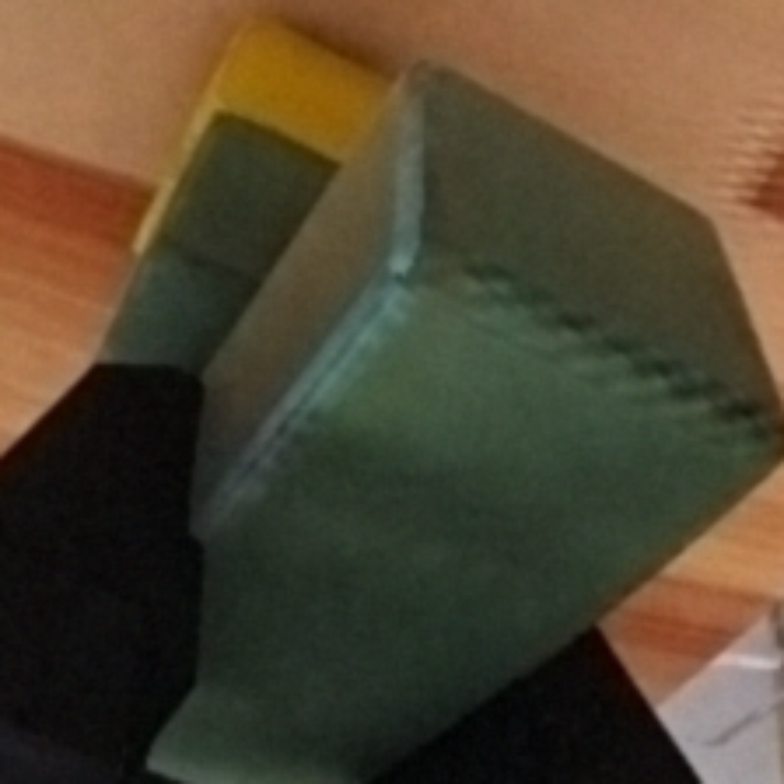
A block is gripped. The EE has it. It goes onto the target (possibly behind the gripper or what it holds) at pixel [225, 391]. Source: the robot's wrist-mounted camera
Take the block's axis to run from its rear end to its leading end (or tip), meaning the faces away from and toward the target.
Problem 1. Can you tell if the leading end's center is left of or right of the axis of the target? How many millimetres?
right, 10.9 mm
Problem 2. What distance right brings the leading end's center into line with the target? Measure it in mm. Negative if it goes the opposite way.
-10.9
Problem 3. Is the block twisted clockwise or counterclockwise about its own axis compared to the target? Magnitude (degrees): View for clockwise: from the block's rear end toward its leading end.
clockwise, 8°
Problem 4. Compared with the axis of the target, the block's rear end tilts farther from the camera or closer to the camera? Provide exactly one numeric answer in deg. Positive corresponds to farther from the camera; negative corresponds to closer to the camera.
-5
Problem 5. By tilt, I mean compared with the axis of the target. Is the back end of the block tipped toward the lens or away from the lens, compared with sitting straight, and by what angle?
Toward the lens, 5°
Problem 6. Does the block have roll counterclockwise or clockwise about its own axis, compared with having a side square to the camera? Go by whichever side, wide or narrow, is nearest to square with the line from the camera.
clockwise
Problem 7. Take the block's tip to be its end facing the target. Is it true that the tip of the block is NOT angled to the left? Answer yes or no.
no
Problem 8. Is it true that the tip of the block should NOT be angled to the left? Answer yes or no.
yes
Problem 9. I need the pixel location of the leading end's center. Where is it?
[314, 463]
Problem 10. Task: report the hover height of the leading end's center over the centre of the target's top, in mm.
7.9 mm
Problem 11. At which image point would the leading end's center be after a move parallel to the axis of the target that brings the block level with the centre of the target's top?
[327, 408]
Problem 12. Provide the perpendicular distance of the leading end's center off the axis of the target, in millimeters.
11.1 mm
